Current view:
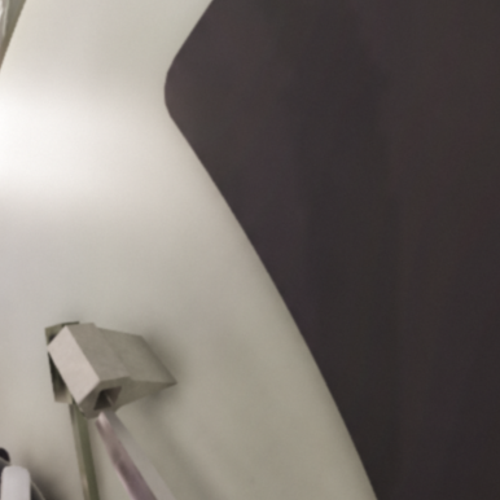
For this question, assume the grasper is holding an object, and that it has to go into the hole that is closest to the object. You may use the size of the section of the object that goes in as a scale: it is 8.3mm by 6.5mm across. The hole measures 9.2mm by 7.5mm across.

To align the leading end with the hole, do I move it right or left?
Right
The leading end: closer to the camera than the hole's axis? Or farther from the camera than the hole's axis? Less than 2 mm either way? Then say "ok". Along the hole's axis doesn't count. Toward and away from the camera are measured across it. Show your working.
Leading end at (104, 417), hole at (107, 398)
Gap along the axis ≈ 0.9 mm
Pushed straight in, it lands at (102, 414)
Its miss has a component of 11.6 px farther from the camera
Scale that way ≈ 1.69 px/mm
Offset = 11.6 / 1.69 = 6.9 mm
Answer: Farther
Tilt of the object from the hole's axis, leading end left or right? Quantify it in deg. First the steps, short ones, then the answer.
Leading end at (104, 417)
20 mm back along its center line: (134, 469)
If it were straight, that would be at (135, 468)
The difference has a component of 1.5 px left
At about 3.51 px/mm, that's 1.5 / 3.51 = 0.4 mm
Its tail end leans asin(0.4 / 20) = 1° that way, so its leading end points right
Answer: Right, 1 deg
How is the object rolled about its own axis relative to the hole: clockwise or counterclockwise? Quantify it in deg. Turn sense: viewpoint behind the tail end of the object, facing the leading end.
Clockwise, 9 deg
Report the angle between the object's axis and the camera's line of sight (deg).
59 deg
